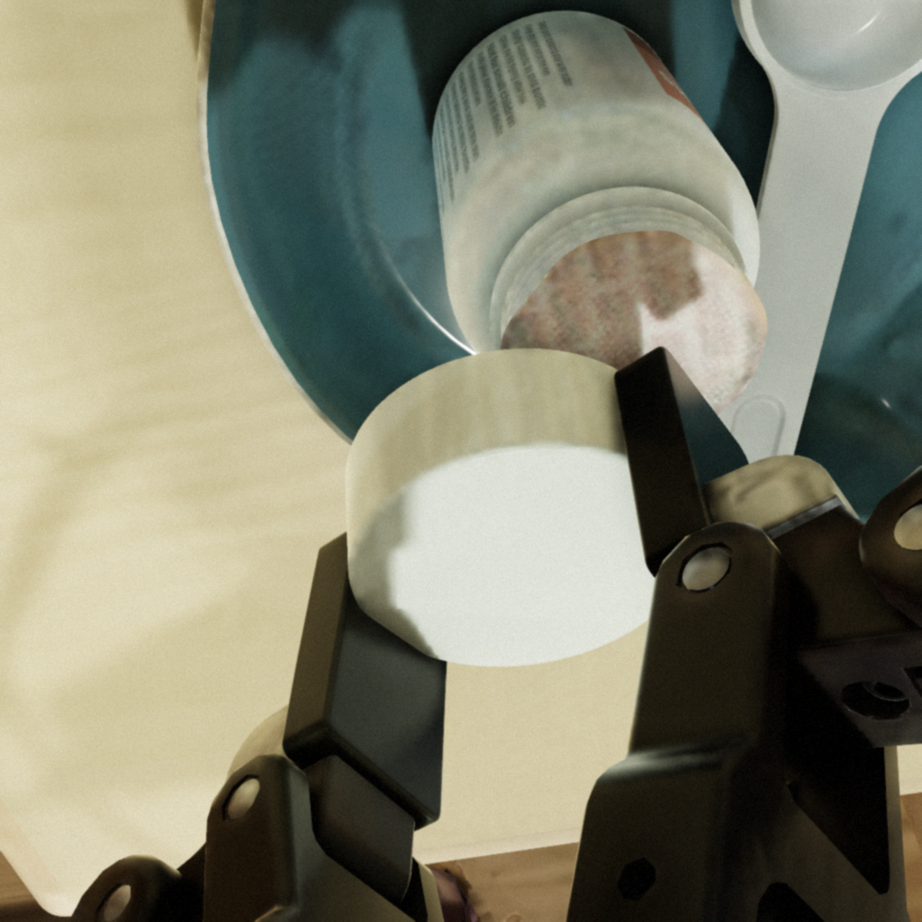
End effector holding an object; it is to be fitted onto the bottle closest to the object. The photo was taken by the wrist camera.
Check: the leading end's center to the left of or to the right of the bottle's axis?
Left

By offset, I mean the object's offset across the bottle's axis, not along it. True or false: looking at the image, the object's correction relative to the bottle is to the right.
True

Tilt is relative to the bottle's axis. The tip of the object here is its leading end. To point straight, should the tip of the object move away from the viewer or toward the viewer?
away

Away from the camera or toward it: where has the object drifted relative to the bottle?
Away from it

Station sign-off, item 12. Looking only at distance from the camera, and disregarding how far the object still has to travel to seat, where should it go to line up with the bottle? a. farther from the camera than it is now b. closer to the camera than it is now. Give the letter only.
b
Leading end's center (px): [508, 473]
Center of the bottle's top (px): [634, 349]
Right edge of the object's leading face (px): [669, 434]
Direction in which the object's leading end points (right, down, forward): [-0.09, -0.71, 0.70]
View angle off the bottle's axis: 33.0°
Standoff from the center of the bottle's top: 14.3 mm
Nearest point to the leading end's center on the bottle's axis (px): [654, 405]
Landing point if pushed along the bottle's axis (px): [499, 414]
